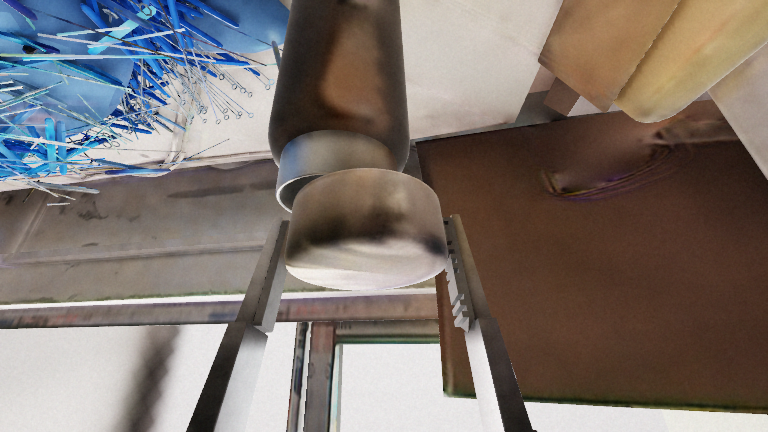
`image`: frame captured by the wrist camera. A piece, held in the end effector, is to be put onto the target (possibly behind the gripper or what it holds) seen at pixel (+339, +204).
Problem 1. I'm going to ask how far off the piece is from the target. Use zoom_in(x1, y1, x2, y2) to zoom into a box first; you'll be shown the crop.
zoom_in(200, 60, 530, 390)
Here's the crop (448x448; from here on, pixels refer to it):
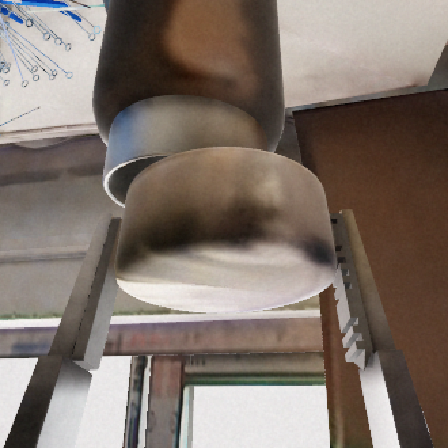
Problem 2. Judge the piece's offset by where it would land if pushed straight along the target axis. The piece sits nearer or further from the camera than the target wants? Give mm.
Nearer, 4 mm.
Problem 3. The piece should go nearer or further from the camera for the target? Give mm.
Further, 4 mm.
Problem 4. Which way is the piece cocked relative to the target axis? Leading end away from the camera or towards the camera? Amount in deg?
Away, 8.4°
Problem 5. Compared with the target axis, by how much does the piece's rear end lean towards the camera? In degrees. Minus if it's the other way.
8.4
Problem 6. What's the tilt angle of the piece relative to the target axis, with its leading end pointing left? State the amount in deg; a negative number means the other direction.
-0.2
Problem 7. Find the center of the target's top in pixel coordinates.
x=189, y=195
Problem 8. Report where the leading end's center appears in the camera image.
x=227, y=211
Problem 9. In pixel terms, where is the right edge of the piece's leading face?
x=321, y=214
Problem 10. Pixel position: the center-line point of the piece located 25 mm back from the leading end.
x=228, y=279
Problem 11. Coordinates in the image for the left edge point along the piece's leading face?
x=127, y=208
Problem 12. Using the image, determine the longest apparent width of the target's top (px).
168 px
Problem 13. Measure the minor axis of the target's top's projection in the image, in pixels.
71 px
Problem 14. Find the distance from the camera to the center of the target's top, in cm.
12.8 cm
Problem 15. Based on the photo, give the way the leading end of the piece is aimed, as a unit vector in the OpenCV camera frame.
[-0.04, -0.86, 0.51]
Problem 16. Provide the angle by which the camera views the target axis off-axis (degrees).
65.4°
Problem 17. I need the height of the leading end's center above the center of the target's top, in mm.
7 mm
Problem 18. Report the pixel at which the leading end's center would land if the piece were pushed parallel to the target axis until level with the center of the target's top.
x=227, y=192
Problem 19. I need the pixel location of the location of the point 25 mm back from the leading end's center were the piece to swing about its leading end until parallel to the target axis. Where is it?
x=227, y=282
